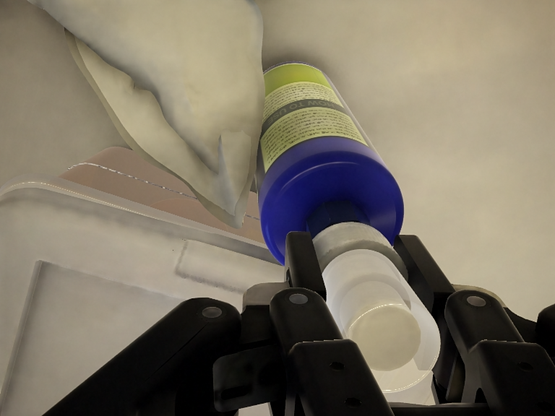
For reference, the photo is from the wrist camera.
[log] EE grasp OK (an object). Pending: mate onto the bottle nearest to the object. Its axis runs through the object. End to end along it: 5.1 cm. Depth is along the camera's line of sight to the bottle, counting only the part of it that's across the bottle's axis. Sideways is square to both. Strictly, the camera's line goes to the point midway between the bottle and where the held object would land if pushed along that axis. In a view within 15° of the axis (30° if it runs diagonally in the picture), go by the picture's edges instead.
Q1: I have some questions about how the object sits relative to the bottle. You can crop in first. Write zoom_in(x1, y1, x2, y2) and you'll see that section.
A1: zoom_in(180, 116, 480, 416)
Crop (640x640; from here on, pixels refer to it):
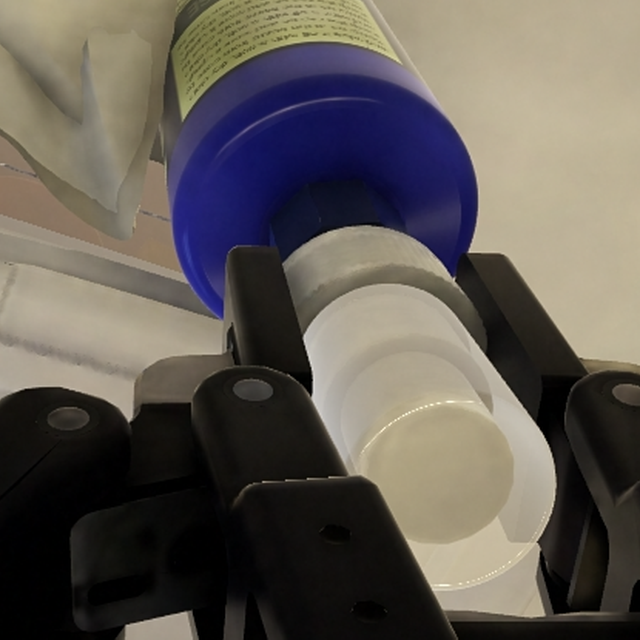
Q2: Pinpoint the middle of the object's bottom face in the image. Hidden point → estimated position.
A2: (359, 322)
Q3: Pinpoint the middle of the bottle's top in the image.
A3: (350, 284)
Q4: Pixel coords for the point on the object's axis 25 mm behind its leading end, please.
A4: (396, 392)
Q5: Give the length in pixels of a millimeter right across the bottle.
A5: 6.7
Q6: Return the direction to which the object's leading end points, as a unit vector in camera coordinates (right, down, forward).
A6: [-0.06, -0.24, 0.97]
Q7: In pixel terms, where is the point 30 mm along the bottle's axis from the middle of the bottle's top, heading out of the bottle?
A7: (395, 405)
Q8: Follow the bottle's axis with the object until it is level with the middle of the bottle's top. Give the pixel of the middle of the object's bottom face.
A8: (340, 269)
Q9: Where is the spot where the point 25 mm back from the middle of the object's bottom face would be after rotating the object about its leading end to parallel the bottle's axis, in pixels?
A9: (400, 434)
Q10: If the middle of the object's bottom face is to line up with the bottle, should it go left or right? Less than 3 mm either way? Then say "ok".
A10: ok
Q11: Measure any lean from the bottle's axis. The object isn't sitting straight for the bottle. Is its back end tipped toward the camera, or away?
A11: Toward
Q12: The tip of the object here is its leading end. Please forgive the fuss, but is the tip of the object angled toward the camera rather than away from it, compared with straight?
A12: No
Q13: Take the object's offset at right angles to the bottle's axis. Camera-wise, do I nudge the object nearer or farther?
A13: farther
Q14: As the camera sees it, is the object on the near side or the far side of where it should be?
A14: the near side
